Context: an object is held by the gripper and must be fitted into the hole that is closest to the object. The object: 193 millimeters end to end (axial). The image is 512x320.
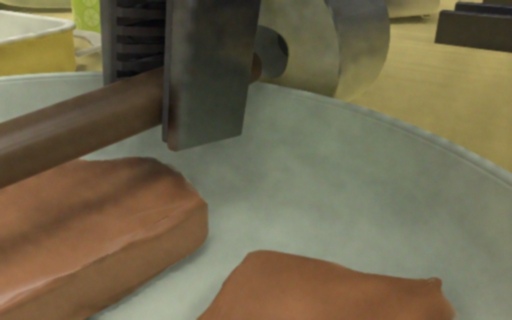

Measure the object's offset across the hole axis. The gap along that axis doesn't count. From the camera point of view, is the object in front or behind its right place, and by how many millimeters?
In front, 0.9 mm
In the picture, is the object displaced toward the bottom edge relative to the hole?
Yes
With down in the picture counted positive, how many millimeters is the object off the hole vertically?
1.6 mm
